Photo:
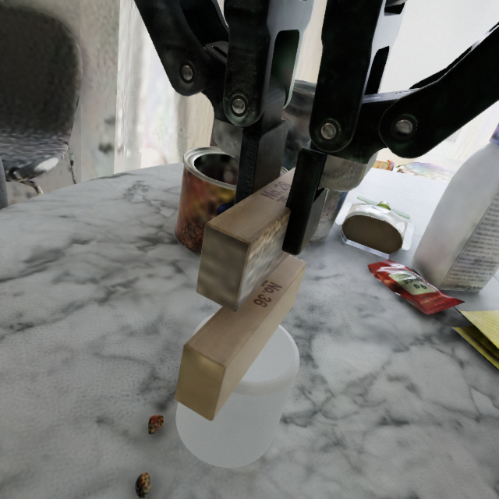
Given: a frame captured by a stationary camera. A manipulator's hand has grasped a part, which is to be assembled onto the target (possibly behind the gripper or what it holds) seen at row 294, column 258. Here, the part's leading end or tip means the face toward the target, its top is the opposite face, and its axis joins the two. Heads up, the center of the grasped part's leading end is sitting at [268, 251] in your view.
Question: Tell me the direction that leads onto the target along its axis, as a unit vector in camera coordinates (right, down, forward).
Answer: [-0.21, 0.85, 0.49]
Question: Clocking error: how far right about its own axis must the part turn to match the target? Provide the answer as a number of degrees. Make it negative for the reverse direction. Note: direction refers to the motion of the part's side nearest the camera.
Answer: 1
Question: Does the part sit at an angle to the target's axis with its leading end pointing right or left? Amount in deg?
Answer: Right, 1°
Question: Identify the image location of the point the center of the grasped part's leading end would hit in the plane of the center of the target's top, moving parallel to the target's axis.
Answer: [261, 277]
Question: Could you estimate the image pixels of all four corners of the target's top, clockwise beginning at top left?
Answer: [180, 344], [278, 248], [309, 262], [225, 369]
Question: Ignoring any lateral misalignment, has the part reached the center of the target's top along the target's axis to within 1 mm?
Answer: No
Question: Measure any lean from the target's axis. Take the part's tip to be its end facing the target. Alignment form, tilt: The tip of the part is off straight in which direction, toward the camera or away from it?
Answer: The tip is off straight by 3° away from the camera.
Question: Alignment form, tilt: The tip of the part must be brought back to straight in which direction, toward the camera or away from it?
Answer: The tip must be brought back 3° toward the camera.
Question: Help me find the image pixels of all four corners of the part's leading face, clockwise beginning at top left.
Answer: [194, 292], [289, 212], [318, 223], [235, 314]
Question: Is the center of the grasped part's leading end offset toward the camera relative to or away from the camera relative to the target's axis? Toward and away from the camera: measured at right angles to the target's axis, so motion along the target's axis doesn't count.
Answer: Away
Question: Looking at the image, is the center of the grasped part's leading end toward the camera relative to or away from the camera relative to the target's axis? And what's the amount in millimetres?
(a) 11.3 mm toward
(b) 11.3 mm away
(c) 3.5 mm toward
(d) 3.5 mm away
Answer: b
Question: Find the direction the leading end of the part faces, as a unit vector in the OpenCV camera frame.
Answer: [-0.18, 0.82, 0.54]
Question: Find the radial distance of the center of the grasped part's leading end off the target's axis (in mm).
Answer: 11.4 mm
